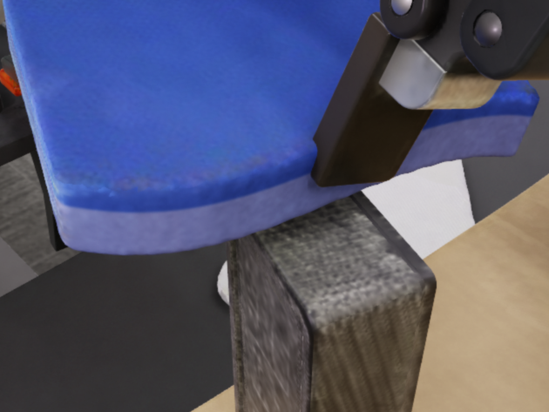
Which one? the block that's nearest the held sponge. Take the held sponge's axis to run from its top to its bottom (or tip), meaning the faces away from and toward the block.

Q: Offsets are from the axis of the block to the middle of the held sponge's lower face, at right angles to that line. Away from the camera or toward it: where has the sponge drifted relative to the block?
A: Away from it

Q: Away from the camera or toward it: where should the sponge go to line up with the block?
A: Toward it

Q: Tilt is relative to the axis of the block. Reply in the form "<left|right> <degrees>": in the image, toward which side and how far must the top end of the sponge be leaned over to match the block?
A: left 8

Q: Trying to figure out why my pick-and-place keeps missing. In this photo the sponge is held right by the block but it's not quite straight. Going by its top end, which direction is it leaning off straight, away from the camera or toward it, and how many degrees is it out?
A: Toward the camera, 5°

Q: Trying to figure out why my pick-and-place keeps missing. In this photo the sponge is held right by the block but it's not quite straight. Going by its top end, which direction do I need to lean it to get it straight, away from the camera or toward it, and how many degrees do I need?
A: Away from the camera, 5°

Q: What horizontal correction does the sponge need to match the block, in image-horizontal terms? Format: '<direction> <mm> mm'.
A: right 13 mm

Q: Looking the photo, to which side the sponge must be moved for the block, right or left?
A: Right
